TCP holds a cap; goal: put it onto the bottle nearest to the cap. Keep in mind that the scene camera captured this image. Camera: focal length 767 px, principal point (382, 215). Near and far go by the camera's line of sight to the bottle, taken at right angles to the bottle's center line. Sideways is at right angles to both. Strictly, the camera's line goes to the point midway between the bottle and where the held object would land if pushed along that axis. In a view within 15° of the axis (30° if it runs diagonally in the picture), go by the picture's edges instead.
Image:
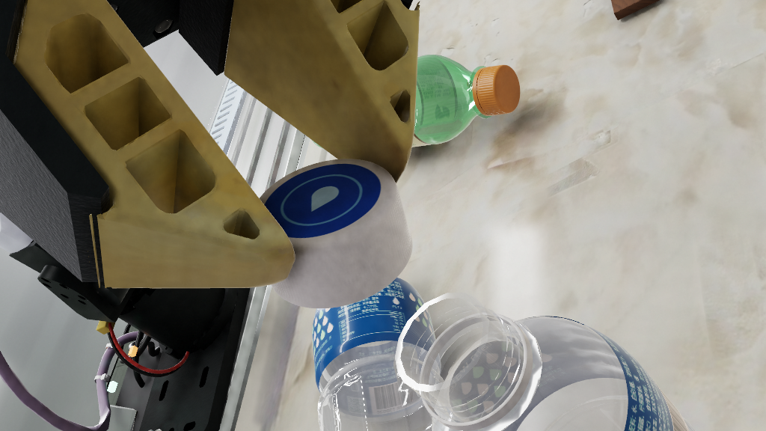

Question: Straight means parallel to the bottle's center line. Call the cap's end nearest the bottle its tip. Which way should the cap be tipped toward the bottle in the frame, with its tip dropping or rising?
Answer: rising
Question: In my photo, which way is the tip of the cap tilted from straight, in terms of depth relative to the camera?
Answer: Away from the camera
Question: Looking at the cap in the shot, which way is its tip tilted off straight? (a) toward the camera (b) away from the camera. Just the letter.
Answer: b
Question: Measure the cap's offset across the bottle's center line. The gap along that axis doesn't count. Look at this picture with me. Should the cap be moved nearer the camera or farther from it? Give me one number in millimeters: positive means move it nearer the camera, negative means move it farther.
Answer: +2 mm
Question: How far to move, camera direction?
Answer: 2 mm toward the camera.
